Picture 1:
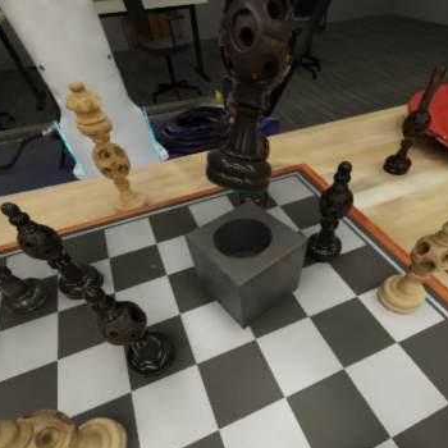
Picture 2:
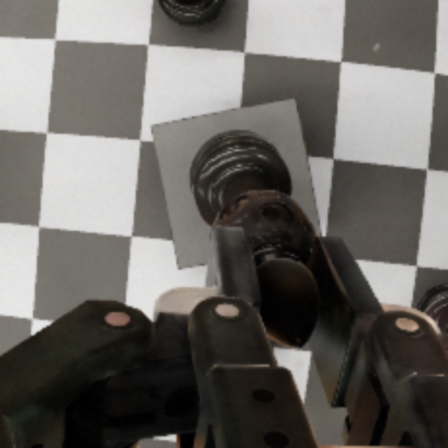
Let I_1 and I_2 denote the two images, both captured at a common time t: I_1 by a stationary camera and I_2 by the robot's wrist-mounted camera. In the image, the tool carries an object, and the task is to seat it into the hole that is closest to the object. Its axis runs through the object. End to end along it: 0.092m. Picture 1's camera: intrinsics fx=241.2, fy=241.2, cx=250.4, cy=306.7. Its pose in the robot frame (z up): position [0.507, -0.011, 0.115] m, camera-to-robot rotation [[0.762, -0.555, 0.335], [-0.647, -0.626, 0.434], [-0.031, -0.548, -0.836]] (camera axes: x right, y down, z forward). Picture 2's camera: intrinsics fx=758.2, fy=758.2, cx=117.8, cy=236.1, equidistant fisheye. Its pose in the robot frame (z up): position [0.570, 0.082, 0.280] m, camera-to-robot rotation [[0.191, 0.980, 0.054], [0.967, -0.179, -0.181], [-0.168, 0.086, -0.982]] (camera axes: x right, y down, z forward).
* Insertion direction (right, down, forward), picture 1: [0.03, 0.55, 0.84]
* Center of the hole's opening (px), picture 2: [238, 179]
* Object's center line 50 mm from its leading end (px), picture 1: [262, 24]
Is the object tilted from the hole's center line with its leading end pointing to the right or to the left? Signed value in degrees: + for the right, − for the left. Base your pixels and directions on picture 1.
-15
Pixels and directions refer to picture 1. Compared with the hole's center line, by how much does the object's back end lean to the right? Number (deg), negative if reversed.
15
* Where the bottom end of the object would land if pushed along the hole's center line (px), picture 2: [239, 178]
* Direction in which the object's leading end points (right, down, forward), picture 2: [0.02, -0.42, 0.91]
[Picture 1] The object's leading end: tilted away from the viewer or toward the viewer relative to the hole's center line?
Toward
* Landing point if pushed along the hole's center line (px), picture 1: [241, 237]
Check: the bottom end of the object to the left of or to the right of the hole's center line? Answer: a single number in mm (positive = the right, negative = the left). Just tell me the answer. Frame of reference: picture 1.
-0.5
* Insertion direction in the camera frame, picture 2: [0.17, -0.09, 0.98]
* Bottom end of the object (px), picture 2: [238, 179]
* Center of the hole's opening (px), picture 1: [242, 236]
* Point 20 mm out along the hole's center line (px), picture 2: [238, 180]
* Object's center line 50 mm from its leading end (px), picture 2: [263, 253]
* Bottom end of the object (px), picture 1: [237, 183]
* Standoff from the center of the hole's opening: 31.6 mm
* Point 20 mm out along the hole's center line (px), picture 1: [240, 205]
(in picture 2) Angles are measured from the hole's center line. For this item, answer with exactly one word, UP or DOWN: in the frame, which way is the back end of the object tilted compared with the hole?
DOWN
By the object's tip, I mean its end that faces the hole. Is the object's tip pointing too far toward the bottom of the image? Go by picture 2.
No
